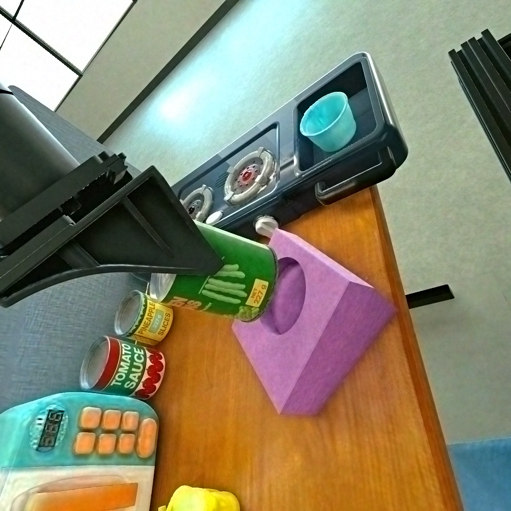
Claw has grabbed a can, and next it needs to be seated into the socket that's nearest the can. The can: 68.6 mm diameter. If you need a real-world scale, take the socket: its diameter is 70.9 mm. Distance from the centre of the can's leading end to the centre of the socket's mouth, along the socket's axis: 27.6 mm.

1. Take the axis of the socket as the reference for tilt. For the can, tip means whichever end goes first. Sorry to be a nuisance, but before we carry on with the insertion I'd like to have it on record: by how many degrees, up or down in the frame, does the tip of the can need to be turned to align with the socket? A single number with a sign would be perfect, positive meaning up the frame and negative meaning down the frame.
+2.1°
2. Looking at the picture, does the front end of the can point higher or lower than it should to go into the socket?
lower
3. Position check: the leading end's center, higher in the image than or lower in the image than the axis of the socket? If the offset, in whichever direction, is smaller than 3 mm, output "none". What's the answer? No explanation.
Higher
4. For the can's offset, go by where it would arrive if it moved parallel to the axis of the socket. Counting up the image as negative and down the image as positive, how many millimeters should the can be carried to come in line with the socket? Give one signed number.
+5.6 mm
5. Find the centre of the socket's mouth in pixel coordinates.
[279, 295]
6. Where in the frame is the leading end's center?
[255, 282]
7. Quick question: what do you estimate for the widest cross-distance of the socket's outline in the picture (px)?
79 px
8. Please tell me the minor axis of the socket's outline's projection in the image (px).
46 px
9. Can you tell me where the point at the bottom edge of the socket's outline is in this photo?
[270, 334]
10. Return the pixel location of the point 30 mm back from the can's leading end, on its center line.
[224, 274]
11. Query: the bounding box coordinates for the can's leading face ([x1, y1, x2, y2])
[235, 245, 278, 322]
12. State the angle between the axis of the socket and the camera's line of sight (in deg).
54.8 deg
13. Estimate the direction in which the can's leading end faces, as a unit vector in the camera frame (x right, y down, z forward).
[0.84, 0.28, 0.46]
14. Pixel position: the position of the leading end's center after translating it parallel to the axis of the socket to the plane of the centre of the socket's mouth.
[280, 288]
